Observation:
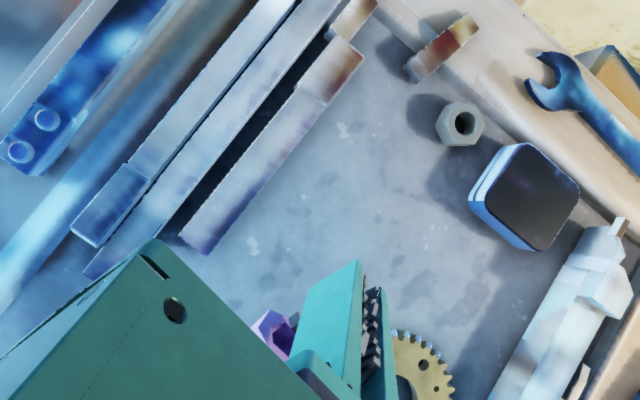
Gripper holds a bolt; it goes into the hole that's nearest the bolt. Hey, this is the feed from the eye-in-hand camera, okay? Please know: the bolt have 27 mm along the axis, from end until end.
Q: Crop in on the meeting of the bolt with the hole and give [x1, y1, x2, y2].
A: [240, 280, 340, 380]
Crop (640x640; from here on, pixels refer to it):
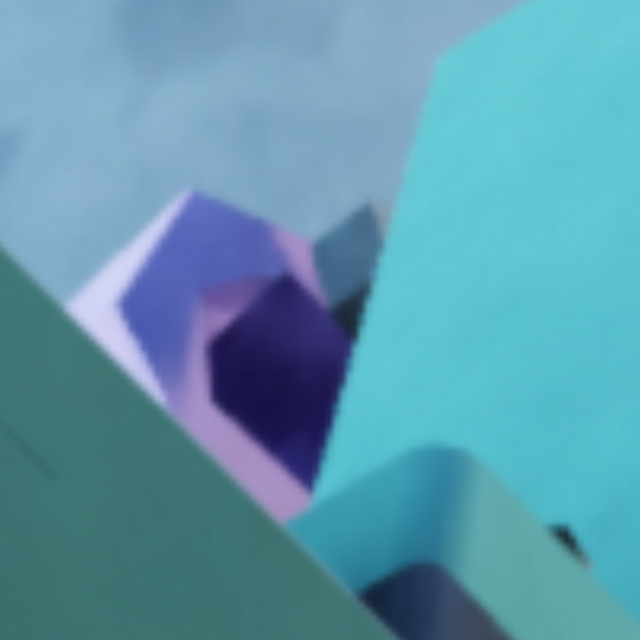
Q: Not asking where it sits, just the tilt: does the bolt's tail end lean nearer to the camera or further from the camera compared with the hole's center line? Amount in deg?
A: further, 14.1 degrees
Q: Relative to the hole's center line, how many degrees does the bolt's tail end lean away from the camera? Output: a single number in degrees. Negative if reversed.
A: 14.1
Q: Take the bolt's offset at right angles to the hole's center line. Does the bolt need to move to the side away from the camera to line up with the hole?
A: No
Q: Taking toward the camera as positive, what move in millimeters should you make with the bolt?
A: 2.8 mm
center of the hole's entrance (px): (298, 378)
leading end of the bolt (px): (365, 313)
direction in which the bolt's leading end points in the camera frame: [-0.77, 0.62, 0.14]
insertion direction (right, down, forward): [-0.65, 0.67, 0.36]
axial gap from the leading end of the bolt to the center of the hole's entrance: 5.0 mm
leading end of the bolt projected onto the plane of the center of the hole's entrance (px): (316, 359)
